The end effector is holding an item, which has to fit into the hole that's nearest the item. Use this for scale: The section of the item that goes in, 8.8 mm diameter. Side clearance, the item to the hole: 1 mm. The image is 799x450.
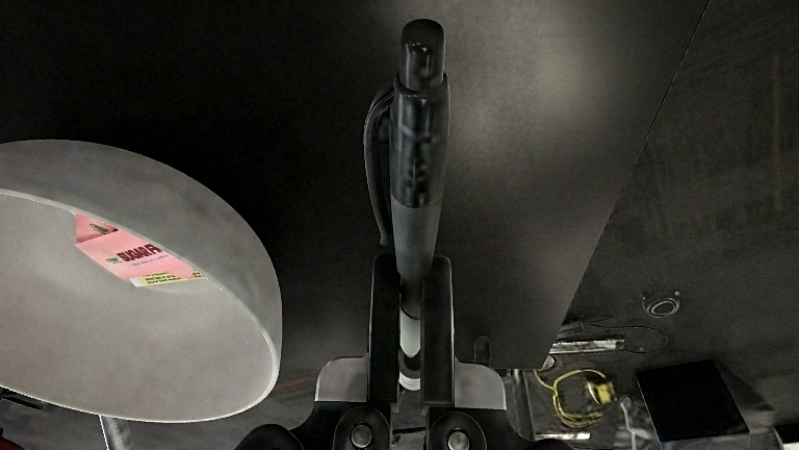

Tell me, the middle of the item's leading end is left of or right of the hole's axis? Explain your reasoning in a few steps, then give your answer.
Leading end at (410, 352), hole at (414, 358)
Gap along the axis ≈ 24.5 mm
Pushed straight in, it lands at (410, 363)
Its miss has a component of 4.8 px left
Scale that way ≈ 2.12 px/mm
Offset = 4.8 / 2.12 = 2.3 mm
Answer: left

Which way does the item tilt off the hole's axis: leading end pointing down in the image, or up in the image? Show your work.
Leading end at (410, 352)
50 mm back along its center line: (412, 307)
If it were straight, that would be at (412, 319)
The difference has a component of 11.6 px up in the image
At about 3.09 px/mm, that's 11.6 / 3.09 = 3.8 mm
Its back end leans asin(3.8 / 50) = 4° that way, so its leading end points down in the image
Answer: down

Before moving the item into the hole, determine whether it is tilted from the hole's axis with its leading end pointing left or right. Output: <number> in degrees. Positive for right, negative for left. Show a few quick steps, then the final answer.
Leading end at (410, 352)
50 mm back along its center line: (412, 307)
If it were straight, that would be at (412, 319)
The difference has a component of 0.1 px left
At about 3.15 px/mm, that's 0.1 / 3.15 = 0.0 mm
Its back end leans asin(0.0 / 50) = 0° that way
Answer: 0

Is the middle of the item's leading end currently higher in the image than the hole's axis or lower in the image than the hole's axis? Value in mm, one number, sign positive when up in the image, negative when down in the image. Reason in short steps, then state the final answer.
Leading end at (410, 352), hole at (414, 358)
Gap along the axis ≈ 24.5 mm
Pushed straight in, it lands at (410, 363)
Its miss has a component of 5.1 px down in the image
Scale that way ≈ 2.19 px/mm
Offset = 5.1 / 2.19 = 2.3 mm
Answer: -2.3
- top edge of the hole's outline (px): (414, 347)
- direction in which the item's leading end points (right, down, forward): [0.01, 0.54, 0.84]
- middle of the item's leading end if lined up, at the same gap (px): (416, 347)
